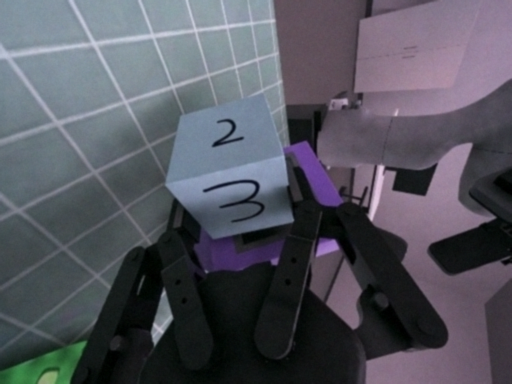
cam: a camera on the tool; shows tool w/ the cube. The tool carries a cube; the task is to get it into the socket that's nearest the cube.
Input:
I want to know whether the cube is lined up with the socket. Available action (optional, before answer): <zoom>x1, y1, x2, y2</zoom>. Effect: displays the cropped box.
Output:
<zoom>110, 60, 370, 320</zoom>
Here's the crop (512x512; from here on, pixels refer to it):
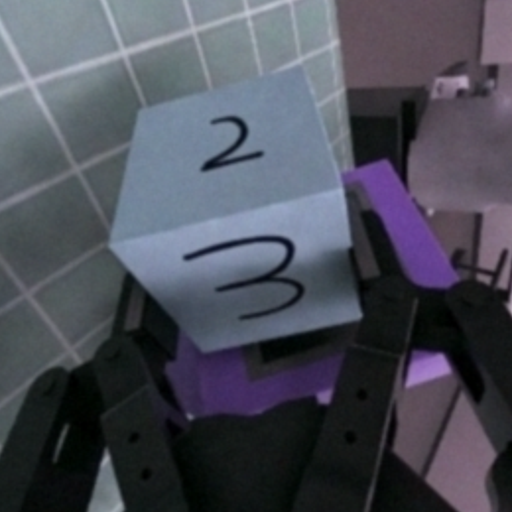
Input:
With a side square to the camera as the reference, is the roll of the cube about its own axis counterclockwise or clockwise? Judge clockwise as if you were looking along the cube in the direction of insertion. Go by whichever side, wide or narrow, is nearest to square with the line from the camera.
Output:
Clockwise
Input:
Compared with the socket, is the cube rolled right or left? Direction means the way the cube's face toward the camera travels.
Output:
Left
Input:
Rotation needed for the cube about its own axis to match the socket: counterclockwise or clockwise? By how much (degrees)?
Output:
Counterclockwise, 7 degrees
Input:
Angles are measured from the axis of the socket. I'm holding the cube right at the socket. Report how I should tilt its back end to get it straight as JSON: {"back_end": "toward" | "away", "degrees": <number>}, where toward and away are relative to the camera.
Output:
{"back_end": "toward", "degrees": 6}
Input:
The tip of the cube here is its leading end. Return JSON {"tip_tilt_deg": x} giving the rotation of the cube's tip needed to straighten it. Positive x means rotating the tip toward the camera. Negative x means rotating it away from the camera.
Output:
{"tip_tilt_deg": -6}
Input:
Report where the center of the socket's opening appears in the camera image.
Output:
(311, 268)
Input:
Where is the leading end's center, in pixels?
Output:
(272, 267)
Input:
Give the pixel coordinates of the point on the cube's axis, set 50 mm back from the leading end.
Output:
(238, 184)
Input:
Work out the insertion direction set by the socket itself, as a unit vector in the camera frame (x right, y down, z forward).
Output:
[0.18, 0.53, 0.83]
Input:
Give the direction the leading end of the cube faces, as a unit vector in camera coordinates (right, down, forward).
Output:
[0.21, 0.60, 0.77]
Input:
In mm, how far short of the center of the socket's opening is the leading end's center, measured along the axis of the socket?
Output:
6 mm
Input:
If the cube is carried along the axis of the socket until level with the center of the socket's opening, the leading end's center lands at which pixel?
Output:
(275, 274)
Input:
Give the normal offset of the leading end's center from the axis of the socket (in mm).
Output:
17 mm
